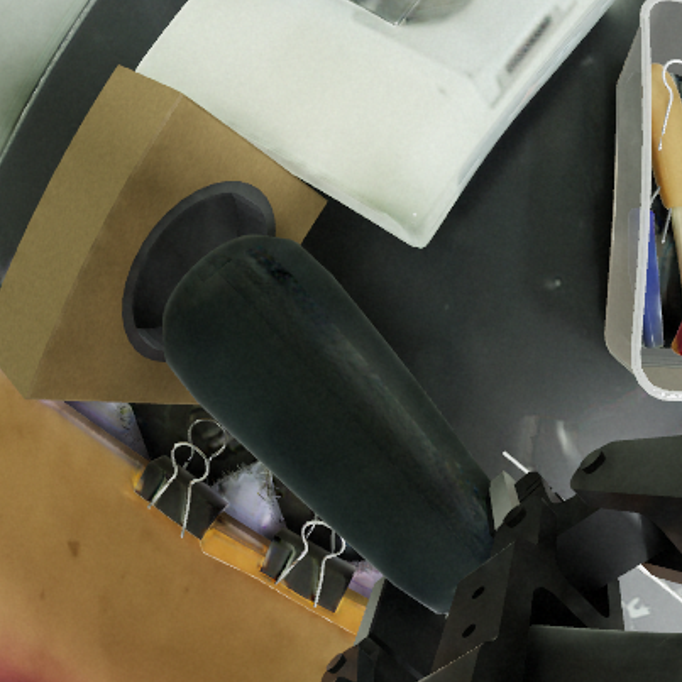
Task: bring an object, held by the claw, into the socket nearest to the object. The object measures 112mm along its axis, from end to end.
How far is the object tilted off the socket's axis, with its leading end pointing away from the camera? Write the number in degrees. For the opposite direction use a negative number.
-9

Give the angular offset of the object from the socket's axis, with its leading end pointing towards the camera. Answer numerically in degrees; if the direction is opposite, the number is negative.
9

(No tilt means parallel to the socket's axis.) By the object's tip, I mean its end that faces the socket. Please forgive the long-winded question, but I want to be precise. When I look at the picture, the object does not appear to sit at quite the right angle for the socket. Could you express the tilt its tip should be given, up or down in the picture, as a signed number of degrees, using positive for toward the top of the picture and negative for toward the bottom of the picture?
-11°
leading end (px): [217, 286]
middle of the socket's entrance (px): [204, 275]
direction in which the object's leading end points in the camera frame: [-0.69, -0.72, 0.05]
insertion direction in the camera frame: [-0.81, -0.56, 0.19]
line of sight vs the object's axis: 62°
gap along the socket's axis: 7 mm
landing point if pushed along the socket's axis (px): [203, 276]
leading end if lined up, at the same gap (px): [218, 285]
